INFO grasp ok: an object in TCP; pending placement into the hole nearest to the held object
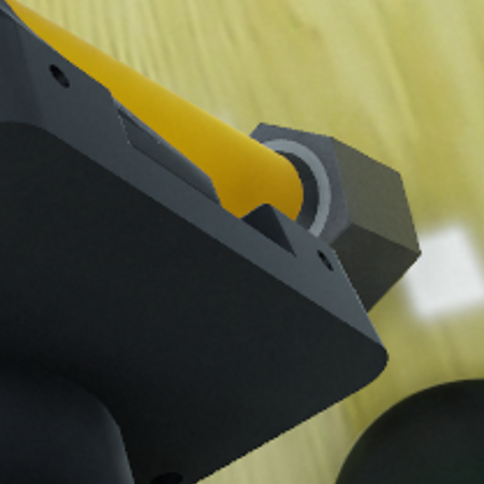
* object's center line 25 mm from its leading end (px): [219, 175]
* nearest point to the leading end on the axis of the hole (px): [266, 197]
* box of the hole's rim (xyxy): [231, 151, 318, 251]
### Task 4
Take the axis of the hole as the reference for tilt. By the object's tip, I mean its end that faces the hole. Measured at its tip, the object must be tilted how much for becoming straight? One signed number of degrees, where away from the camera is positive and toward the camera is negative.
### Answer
-7°
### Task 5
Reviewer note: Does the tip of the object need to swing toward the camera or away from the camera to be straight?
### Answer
The tip needs to swing 7° toward the camera.
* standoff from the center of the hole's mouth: 3.5 mm
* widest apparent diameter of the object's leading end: 84 px
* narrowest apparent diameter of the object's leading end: 76 px
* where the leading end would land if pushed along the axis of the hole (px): [273, 199]
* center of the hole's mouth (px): [273, 200]
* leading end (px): [265, 196]
